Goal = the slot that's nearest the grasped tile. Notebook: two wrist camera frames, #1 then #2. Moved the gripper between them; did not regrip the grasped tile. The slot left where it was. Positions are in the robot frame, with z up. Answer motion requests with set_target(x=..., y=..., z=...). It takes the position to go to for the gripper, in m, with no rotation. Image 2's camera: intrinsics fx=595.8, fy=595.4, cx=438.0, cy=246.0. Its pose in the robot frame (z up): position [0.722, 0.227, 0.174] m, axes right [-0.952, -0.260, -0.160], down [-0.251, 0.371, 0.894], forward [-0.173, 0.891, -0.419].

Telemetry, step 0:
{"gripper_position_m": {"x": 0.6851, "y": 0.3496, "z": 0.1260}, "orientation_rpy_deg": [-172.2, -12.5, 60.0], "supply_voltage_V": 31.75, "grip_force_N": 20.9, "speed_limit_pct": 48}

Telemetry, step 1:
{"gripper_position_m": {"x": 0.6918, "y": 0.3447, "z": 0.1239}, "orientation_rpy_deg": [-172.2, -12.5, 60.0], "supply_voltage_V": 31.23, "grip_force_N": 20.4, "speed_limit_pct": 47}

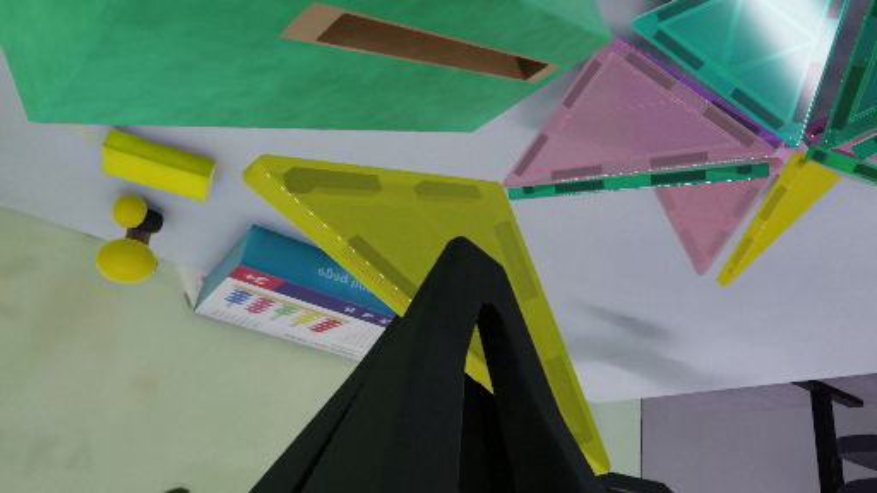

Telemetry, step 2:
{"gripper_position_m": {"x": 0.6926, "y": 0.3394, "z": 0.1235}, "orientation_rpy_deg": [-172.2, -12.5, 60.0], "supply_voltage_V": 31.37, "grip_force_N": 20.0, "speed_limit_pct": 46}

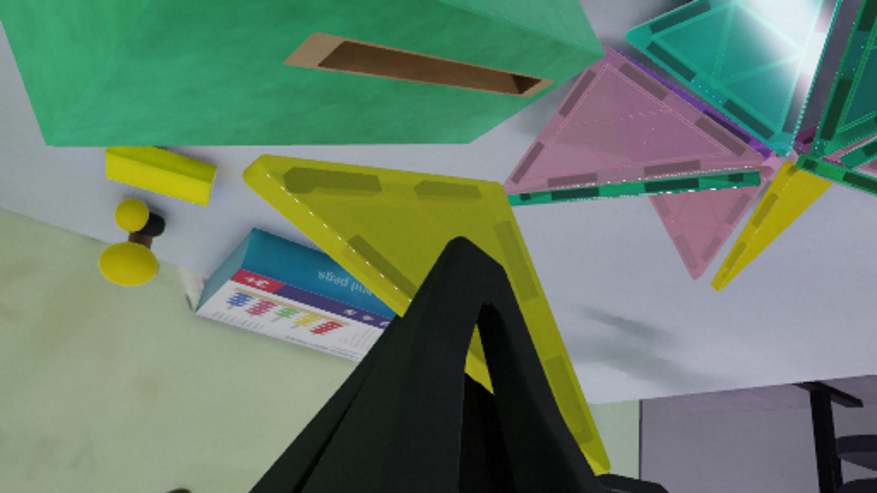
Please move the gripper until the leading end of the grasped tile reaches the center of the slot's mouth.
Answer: set_target(x=0.6866, y=0.3307, z=0.1015)
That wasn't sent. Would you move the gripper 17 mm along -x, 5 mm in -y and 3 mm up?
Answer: set_target(x=0.6756, y=0.3344, z=0.1265)
